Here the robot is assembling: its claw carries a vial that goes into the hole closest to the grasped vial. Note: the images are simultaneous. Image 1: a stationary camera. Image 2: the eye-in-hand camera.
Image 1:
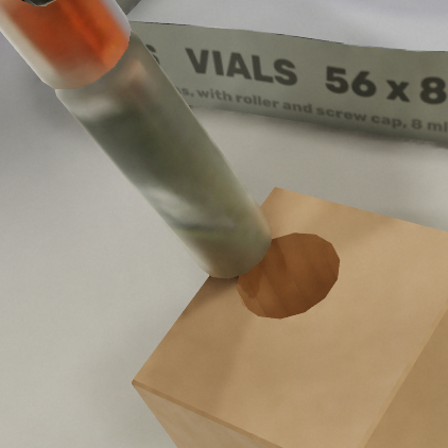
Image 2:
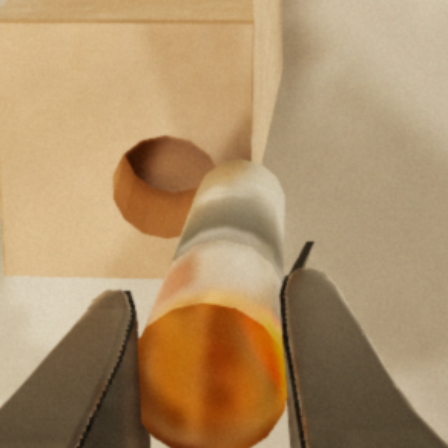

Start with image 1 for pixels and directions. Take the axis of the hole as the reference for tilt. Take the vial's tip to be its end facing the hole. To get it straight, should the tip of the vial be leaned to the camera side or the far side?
Lean it 7° to the camera side.
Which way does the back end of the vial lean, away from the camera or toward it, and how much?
Toward the camera, 7 degrees.
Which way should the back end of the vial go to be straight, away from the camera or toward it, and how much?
Away from the camera, 7 degrees.
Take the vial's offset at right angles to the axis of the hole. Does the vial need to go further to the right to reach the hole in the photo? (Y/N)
Y
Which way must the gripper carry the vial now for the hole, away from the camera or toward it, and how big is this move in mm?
Toward the camera, 11.1 mm.
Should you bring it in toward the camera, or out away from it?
In toward the camera
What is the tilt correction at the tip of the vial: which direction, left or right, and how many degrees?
Left, 5°
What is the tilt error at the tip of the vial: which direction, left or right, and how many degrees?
Right, 5°
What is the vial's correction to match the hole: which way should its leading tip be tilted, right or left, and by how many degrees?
Left, 5 degrees
